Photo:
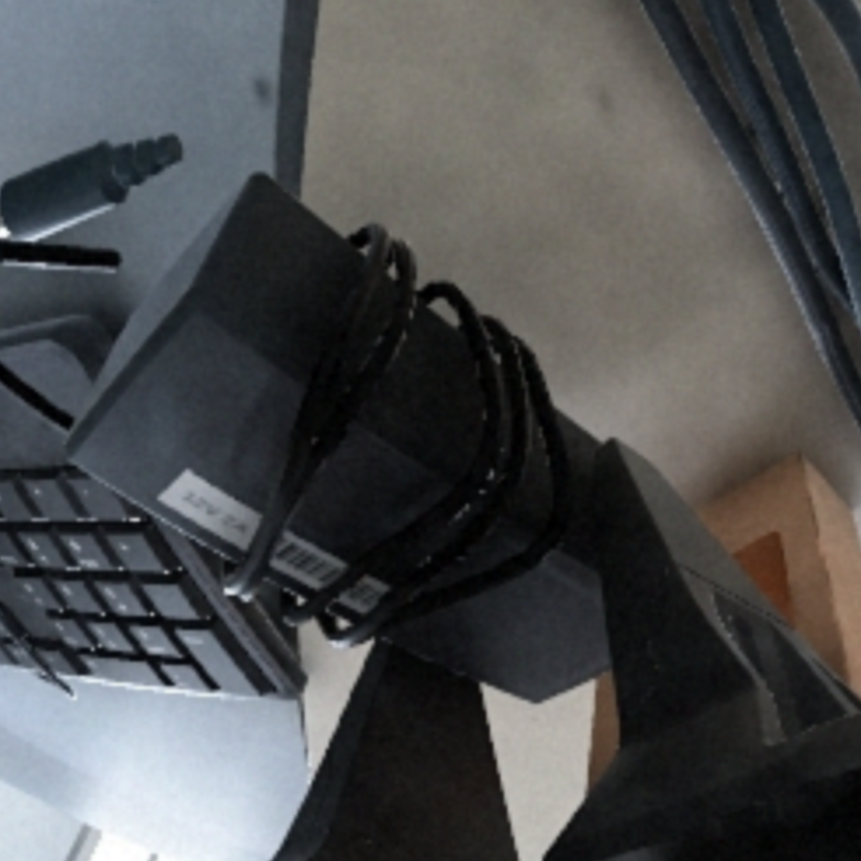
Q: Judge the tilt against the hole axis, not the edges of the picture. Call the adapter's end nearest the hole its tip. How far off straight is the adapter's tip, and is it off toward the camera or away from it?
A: 11.9°, away from the camera
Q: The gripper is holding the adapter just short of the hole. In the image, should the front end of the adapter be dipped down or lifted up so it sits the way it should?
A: down
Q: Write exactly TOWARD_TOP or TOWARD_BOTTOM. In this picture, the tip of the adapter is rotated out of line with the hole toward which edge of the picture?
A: TOWARD_TOP
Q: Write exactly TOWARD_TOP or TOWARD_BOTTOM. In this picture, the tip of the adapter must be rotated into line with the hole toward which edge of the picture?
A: TOWARD_BOTTOM
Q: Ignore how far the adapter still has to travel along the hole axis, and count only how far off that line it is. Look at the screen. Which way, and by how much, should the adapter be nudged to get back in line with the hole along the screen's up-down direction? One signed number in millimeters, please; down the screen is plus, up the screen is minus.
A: -8 mm
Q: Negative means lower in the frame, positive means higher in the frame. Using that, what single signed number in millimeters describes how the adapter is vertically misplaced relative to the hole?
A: -8 mm
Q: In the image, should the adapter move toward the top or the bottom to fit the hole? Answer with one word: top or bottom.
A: top
